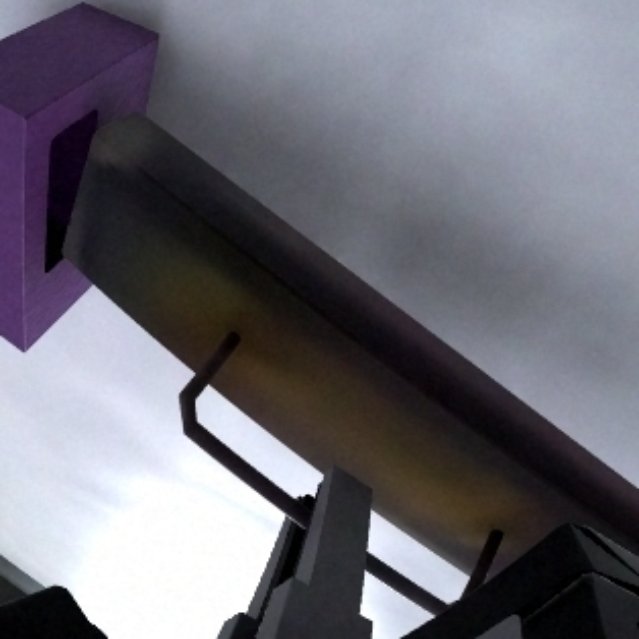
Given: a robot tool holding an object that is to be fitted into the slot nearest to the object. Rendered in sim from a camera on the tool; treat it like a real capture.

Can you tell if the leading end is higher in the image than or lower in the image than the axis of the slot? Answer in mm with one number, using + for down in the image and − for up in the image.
-7
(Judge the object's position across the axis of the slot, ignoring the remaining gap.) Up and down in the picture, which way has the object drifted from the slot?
Up
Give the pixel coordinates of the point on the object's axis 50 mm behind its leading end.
(212, 284)
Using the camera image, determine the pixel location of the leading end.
(94, 185)
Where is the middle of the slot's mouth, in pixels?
(69, 196)
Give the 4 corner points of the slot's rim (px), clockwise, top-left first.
(50, 139), (99, 105), (83, 239), (44, 276)
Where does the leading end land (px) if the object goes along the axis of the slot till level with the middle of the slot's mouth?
(83, 178)
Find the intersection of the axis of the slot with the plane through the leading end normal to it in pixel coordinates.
(81, 203)
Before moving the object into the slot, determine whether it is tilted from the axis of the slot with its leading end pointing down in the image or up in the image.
up
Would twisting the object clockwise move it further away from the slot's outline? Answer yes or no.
Yes
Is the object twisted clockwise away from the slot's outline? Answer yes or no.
Yes
